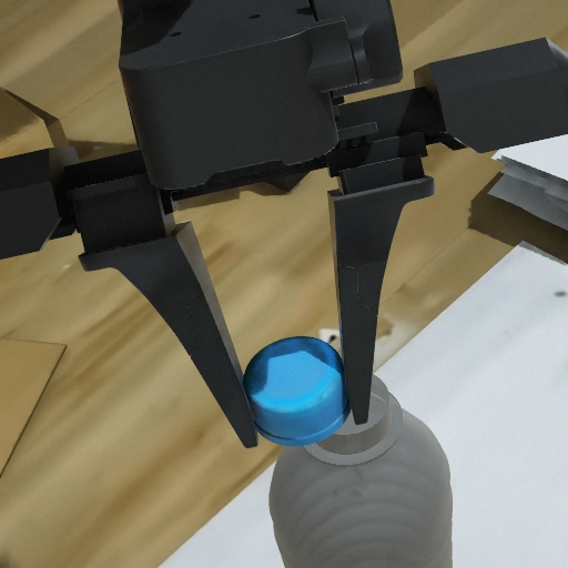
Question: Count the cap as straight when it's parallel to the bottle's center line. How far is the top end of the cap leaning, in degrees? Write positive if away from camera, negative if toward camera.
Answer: +3°
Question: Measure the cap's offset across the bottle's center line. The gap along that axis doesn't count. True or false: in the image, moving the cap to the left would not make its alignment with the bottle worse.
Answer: False
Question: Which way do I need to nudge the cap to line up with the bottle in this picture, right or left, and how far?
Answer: Right, 14 mm
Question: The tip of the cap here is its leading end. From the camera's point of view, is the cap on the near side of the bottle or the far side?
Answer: The near side.
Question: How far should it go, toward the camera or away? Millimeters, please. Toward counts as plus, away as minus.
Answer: -1 mm
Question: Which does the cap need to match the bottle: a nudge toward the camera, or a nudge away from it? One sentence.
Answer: It needs a nudge away from the camera.
